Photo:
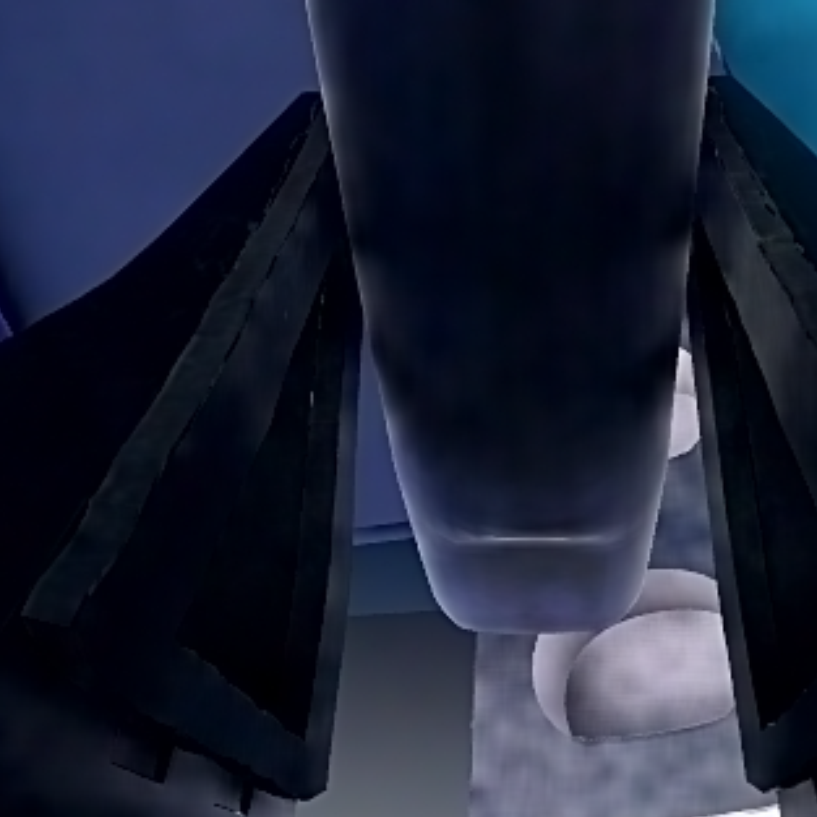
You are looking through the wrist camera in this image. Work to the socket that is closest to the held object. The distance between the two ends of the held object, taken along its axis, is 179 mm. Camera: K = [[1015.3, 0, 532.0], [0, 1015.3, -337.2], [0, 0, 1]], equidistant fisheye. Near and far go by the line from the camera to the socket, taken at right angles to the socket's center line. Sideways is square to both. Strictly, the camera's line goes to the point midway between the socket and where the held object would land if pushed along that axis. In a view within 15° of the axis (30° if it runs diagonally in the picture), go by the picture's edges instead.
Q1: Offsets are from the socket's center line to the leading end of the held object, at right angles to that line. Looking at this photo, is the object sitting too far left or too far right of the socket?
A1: It's sitting too far left.
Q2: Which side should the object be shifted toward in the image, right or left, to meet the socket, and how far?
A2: Right, 4.3 mm
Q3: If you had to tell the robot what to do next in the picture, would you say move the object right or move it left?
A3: I'd say move it right.
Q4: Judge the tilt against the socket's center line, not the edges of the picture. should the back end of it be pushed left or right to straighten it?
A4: left
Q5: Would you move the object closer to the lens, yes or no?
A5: Yes
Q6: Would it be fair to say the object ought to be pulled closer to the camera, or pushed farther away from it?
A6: pulled
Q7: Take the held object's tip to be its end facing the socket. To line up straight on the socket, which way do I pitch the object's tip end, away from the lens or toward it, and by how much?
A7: Toward the lens, 13°
